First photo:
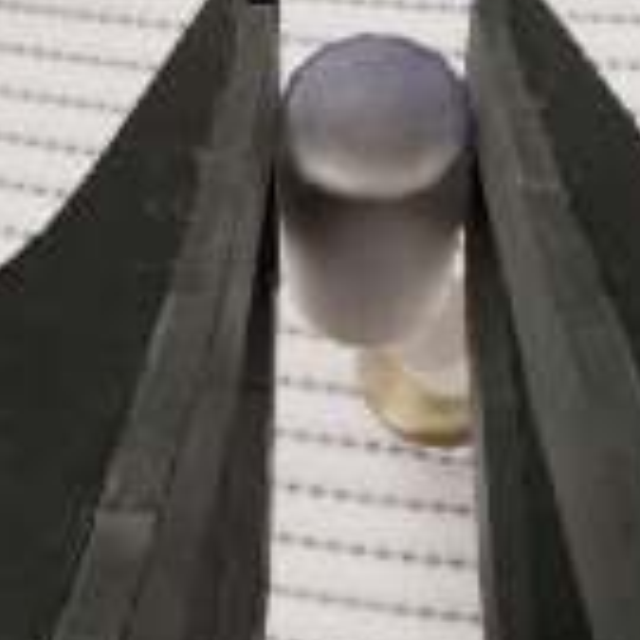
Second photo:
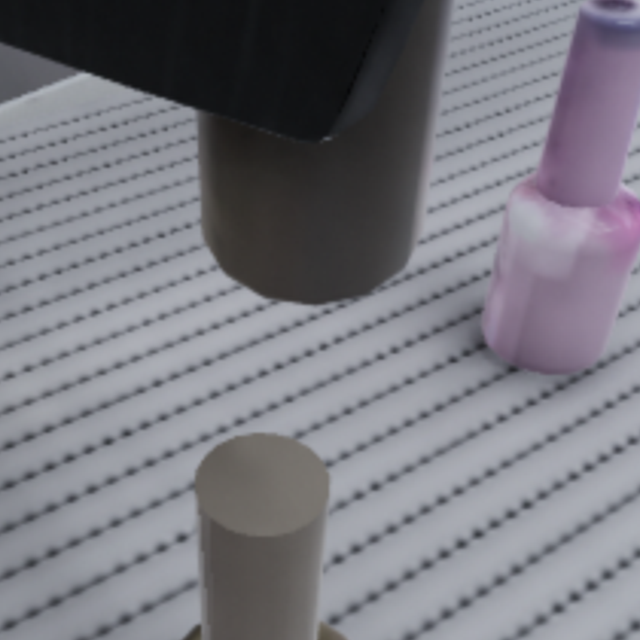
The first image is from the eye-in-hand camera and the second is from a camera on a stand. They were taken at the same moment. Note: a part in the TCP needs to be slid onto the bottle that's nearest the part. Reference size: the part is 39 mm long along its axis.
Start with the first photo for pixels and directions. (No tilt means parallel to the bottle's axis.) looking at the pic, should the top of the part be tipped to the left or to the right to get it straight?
left

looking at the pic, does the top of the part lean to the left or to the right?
right

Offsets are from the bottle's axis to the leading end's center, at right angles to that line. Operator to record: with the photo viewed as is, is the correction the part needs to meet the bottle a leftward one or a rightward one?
Rightward

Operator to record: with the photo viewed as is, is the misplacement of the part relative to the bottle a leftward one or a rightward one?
Leftward

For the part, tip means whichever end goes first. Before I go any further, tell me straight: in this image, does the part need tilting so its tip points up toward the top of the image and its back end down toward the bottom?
Yes

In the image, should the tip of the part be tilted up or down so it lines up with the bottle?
up

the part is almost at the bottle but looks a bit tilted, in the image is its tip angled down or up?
its tip is angled down.

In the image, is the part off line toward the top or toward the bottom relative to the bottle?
Toward the top
